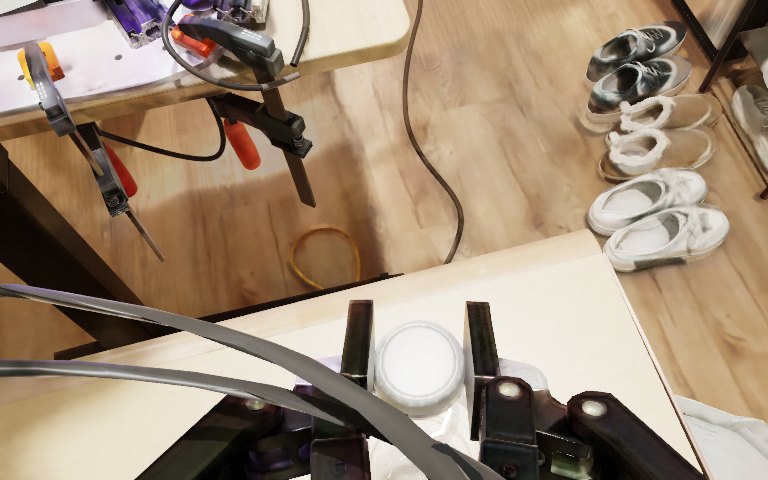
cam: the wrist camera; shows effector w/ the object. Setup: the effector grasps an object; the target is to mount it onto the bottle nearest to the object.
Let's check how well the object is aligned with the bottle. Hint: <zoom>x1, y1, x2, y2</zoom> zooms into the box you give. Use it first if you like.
<zoom>340, 240, 580, 480</zoom>
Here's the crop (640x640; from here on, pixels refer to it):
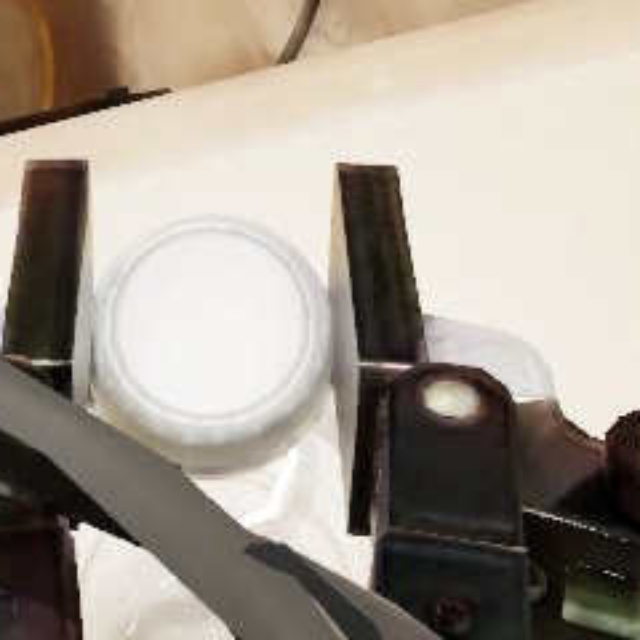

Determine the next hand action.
Move the object 4.0 mm up in the image. Then push it straight on.

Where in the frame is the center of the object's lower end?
(208, 350)

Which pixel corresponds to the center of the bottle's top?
(213, 451)

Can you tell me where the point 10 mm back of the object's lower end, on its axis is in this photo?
(209, 326)

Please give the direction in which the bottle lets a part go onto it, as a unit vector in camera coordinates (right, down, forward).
[0.05, 0.47, 0.88]

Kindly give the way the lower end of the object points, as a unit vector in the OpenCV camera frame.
[0.03, 0.45, 0.89]

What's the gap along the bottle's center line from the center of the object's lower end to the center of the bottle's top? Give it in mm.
Can't tell exactly when looking along the axis: about 49 to 78 mm. A side view would settle it.

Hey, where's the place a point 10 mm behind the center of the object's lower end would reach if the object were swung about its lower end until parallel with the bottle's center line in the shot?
(207, 324)

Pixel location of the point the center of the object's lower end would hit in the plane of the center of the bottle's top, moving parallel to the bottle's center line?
(209, 479)

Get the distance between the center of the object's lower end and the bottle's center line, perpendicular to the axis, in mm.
4.0 mm
